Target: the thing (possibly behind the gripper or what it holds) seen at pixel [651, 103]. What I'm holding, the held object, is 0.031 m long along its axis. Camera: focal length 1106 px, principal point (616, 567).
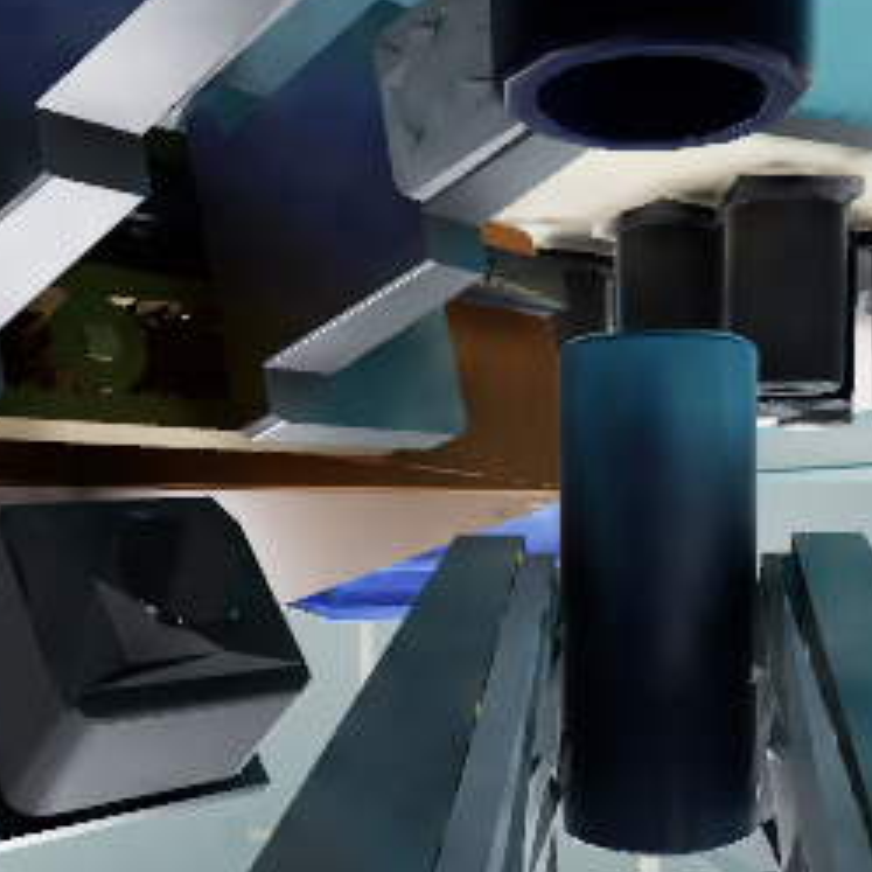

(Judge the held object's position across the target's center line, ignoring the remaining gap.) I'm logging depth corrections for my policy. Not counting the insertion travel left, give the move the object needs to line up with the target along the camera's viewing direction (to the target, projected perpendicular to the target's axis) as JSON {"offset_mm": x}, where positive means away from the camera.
{"offset_mm": -3}
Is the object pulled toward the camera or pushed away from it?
pushed
